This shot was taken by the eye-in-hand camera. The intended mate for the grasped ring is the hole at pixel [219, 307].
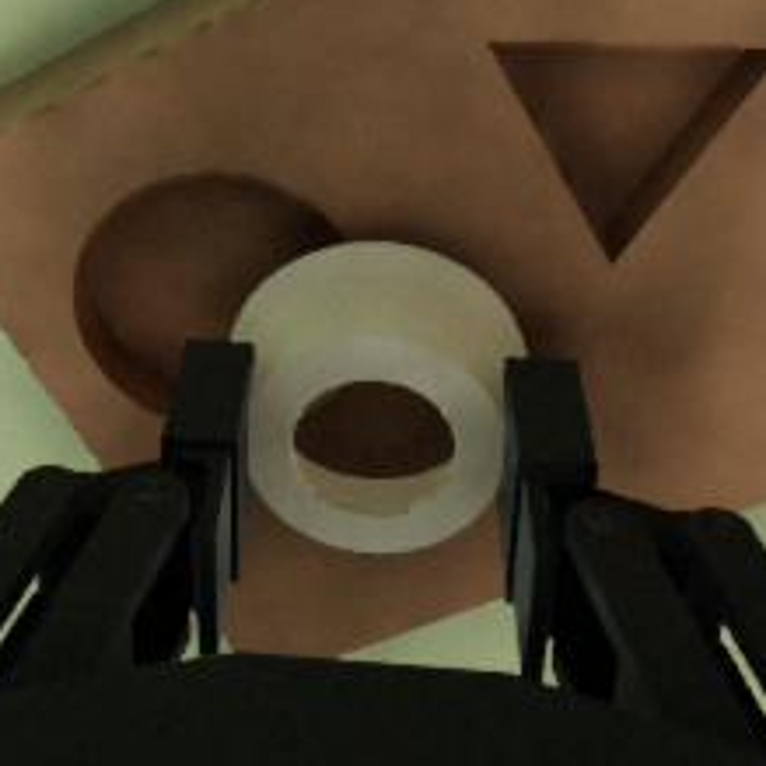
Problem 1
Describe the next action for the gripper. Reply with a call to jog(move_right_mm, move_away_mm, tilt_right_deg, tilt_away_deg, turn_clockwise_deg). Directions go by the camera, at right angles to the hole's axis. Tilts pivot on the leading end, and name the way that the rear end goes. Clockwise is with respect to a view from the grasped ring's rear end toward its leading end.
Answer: jog(-19.8, -1.8, -1, 0, 0)
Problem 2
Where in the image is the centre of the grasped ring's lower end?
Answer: (375, 371)
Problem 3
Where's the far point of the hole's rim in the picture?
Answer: (206, 430)
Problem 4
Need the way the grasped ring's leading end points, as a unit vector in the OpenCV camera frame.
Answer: [0.13, -0.43, 0.90]
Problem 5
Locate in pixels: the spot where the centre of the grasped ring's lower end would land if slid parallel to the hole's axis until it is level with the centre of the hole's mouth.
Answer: (376, 343)
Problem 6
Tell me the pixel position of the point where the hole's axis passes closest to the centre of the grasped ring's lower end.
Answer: (213, 335)
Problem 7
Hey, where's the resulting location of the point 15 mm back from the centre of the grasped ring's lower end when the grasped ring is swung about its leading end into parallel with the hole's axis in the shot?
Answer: (371, 445)
